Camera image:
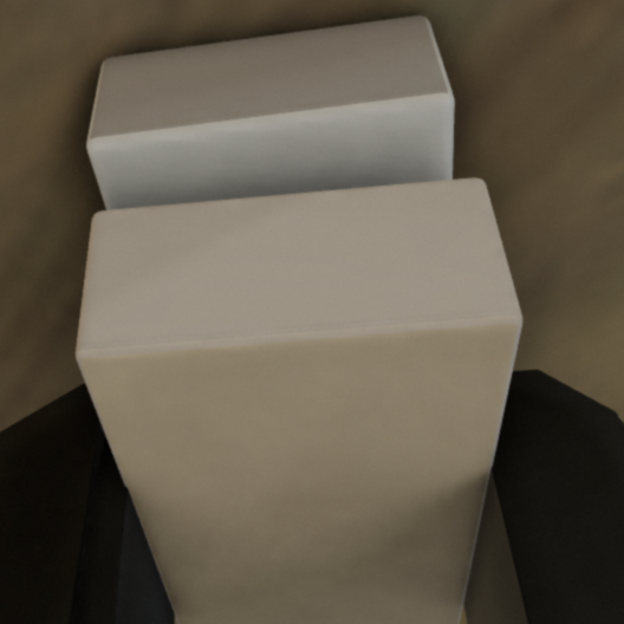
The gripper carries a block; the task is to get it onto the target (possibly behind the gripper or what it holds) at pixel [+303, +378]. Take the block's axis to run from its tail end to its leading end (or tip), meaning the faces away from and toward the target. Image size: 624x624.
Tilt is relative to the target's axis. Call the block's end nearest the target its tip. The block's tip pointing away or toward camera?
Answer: toward
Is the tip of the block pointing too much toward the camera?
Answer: Yes
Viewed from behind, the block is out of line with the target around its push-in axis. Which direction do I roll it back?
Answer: Counterclockwise
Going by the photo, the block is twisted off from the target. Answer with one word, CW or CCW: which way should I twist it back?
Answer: CCW
